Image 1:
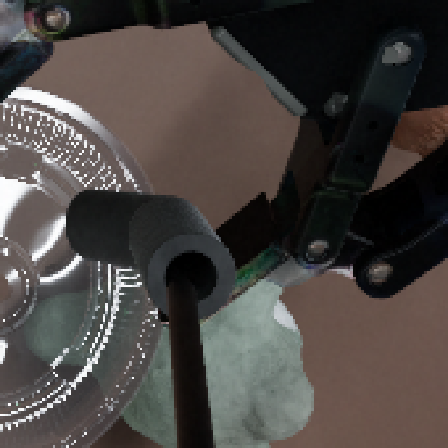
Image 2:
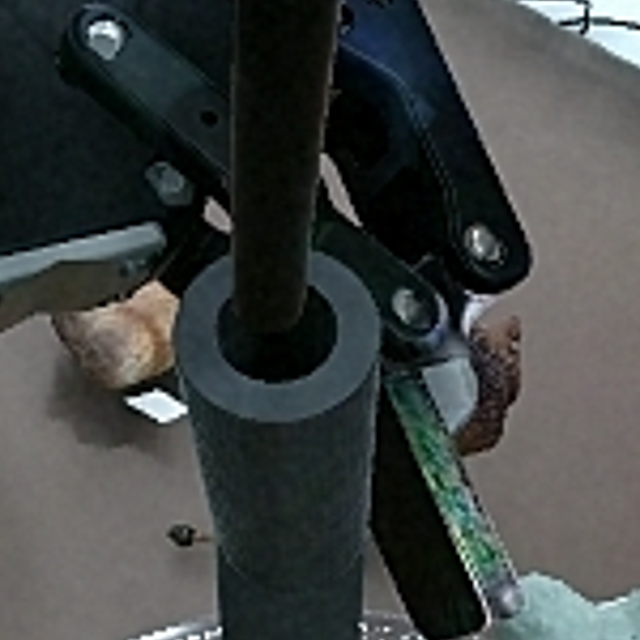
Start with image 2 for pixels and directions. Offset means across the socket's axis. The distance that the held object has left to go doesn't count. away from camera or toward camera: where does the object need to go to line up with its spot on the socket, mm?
away from camera, 3.2 mm
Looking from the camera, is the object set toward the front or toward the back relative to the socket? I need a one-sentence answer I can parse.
It is set toward the front.
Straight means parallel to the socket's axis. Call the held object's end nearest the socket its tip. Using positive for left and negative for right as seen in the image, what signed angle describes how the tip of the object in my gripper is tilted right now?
3°
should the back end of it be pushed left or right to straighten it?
left
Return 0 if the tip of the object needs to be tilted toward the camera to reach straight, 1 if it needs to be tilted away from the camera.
0
